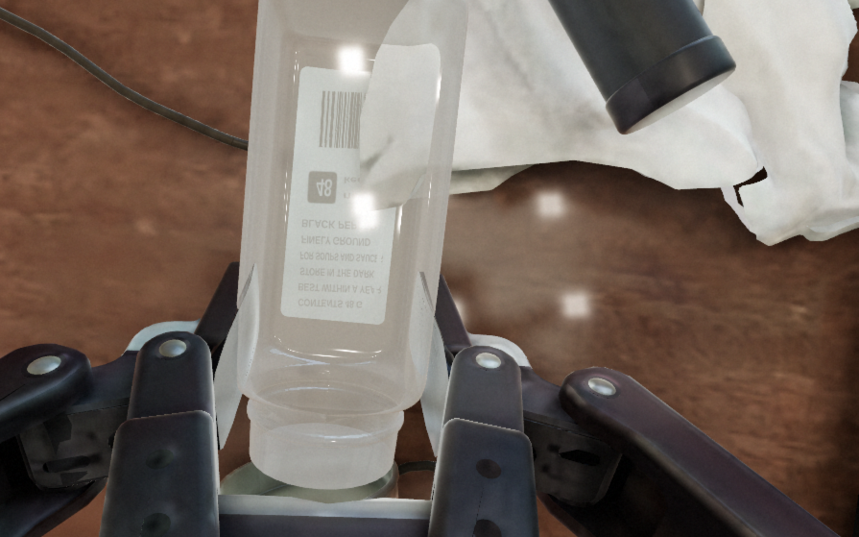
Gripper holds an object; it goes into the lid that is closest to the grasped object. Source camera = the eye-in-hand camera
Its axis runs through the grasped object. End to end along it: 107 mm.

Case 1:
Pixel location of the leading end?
(322, 452)
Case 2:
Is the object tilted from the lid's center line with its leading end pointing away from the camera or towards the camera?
Away
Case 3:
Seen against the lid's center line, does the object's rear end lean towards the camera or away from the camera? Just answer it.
Towards
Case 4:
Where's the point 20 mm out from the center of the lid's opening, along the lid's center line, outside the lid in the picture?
(301, 396)
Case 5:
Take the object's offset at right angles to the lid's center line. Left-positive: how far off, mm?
-4.1 mm
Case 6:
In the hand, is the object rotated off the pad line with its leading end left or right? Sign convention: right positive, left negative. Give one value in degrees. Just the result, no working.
-2.5
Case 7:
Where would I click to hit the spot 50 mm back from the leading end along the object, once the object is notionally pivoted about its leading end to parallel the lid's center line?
(305, 256)
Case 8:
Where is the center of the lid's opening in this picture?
(308, 476)
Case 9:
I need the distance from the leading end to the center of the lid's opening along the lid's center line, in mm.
4.8 mm
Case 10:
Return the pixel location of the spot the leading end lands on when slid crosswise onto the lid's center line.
(306, 457)
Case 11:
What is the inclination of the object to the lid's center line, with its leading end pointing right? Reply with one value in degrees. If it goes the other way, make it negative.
-9.8
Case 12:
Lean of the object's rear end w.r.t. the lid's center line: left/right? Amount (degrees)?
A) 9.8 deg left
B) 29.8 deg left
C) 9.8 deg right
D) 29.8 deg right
C
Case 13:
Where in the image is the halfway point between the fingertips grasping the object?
(335, 296)
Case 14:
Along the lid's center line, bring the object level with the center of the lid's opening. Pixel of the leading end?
(324, 471)
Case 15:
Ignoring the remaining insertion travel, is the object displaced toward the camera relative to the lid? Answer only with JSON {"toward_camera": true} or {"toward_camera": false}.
{"toward_camera": false}
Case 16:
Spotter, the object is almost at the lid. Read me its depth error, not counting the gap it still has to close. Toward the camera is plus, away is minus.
-1.9 mm
